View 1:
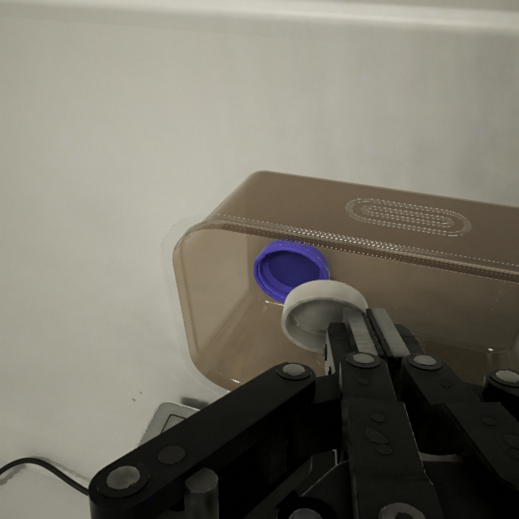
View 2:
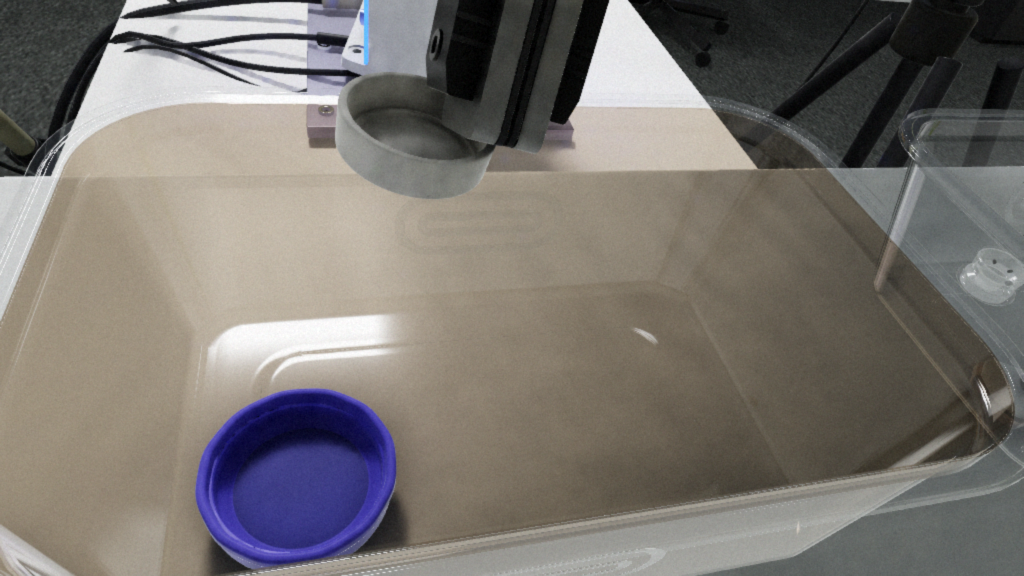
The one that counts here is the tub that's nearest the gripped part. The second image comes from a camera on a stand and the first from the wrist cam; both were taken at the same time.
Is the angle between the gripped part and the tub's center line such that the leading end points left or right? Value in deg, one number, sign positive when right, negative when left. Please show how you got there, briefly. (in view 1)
Leading end at (325, 308)
10 mm back along its center line: (324, 330)
If it were straight, that would be at (319, 328)
The difference has a component of 4.8 px right
At about 2.89 px/mm, that's 4.8 / 2.89 = 1.7 mm
Its tail end leans asin(1.7 / 10) = 10° that way, so its leading end points left
Answer: -10
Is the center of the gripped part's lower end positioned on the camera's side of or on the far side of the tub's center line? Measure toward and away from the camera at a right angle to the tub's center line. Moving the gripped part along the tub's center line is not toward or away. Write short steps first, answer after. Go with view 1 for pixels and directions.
View 1: leading end at (325, 308), tub at (367, 358)
View 2: leading end at (411, 151), tub at (526, 248)
Let g be the gap along the axis, d the offset away from view 1's camera, and s the offset to the right in view 1
s ≈ -19.1 mm
In view 1 it looks -14.3 mm out along the axis: 0.78 g + 0.62 d + 0.04 s = -14.3
In view 2 it looks 14.3 mm out along the axis: 0.76 g - 0.62 d + 0.22 s = 14.3
Solving: g = 3.2 mm, d = -25.9 mm
Answer: camera's side
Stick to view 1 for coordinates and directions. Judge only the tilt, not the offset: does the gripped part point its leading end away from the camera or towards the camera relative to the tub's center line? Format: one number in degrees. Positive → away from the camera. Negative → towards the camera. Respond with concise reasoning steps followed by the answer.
Leading end at (325, 308)
10 mm back along its center line: (324, 330)
If it were straight, that would be at (319, 328)
The difference has a component of 0.3 px away from the camera
At about 1.88 px/mm, that's 0.3 / 1.88 = 0.2 mm
Its tail end leans asin(0.2 / 10) = 1° that way, so its leading end points towards the camera
Answer: -1
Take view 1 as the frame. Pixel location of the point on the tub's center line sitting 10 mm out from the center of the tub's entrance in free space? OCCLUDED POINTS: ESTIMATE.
(363, 378)
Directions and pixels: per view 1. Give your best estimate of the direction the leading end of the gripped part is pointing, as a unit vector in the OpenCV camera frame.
[0.14, -0.67, 0.73]
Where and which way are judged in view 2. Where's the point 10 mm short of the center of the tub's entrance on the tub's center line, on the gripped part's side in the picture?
(535, 206)
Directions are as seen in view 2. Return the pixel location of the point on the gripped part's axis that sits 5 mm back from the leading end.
(417, 130)
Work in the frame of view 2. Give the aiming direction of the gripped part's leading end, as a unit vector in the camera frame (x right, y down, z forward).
[-0.31, 0.68, 0.67]
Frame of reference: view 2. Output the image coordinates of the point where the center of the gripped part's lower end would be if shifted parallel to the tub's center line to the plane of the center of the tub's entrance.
(411, 165)
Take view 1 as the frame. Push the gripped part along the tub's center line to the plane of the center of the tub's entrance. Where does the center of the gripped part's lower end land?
(327, 302)
